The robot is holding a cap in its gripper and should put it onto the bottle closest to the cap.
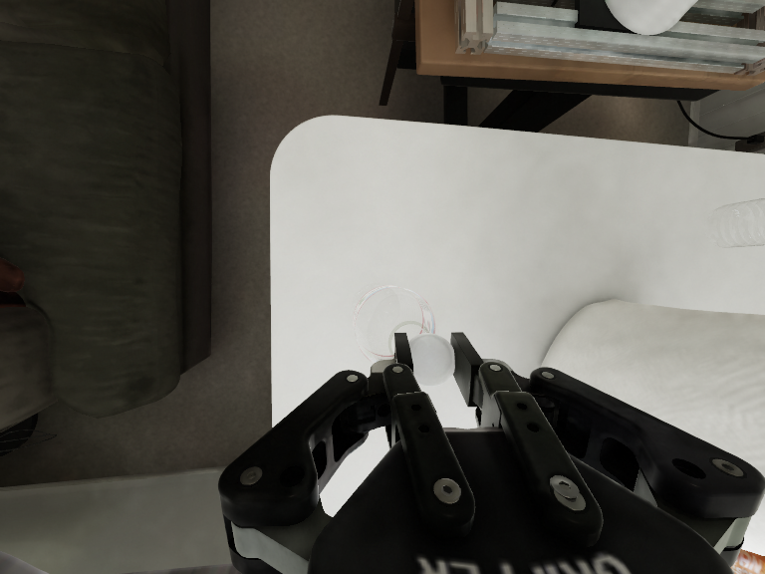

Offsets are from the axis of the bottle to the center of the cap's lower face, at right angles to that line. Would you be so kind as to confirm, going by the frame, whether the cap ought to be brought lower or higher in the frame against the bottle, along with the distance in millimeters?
Higher, 5 mm
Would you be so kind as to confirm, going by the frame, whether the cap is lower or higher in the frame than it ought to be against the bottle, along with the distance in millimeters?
Lower, 5 mm
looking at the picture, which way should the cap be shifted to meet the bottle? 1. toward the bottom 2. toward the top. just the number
2
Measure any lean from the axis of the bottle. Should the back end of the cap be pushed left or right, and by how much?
Right, 8°
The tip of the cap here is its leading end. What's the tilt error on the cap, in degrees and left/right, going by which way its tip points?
8° right
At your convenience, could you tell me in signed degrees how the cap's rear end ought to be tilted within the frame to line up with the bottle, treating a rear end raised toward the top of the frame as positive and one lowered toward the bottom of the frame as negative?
-10°
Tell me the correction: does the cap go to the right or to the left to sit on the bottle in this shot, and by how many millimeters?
To the left, 6 millimeters
